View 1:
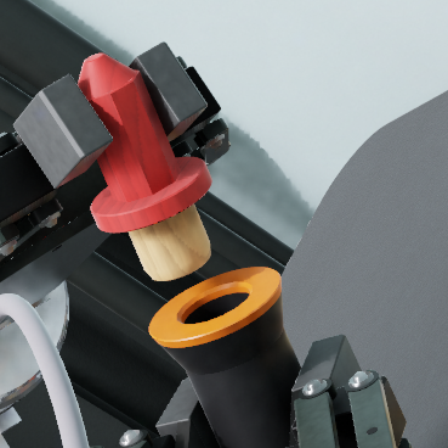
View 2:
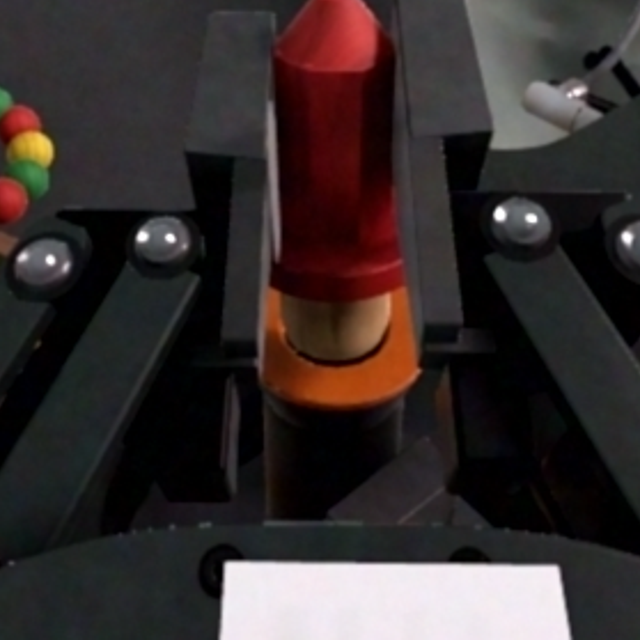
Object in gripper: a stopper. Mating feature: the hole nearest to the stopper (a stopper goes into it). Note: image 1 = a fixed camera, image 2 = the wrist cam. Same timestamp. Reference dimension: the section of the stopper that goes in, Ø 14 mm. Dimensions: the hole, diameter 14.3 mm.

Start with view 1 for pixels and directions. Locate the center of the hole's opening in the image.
(214, 302)
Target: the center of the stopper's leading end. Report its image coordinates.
(181, 266)
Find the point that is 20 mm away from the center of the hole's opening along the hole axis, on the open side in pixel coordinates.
(174, 212)
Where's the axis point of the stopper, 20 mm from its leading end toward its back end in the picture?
(143, 175)
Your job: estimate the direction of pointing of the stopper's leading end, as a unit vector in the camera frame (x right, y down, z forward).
[0.36, 0.87, 0.35]
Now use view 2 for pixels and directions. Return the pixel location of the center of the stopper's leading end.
(334, 326)
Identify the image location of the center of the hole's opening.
(334, 325)
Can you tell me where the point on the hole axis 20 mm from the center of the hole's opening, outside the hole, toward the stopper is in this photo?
(336, 209)
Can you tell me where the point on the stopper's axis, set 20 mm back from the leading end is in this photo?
(334, 196)
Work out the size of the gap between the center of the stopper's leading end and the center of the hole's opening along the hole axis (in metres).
0.0071
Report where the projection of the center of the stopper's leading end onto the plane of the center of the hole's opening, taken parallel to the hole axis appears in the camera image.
(333, 366)
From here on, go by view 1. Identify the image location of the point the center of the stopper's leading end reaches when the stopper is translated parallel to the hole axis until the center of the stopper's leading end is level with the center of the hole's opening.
(195, 297)
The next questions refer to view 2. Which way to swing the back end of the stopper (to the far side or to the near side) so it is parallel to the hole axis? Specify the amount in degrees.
1° to the near side
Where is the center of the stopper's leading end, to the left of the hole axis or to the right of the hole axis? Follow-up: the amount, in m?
0.0000 m
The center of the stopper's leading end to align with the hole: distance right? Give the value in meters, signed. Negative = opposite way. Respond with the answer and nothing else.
0.0000
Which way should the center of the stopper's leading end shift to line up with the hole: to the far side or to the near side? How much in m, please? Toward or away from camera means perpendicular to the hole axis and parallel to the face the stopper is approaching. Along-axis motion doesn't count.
0.0077 m to the far side
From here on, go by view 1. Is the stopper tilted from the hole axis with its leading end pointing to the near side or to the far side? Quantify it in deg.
1° to the far side
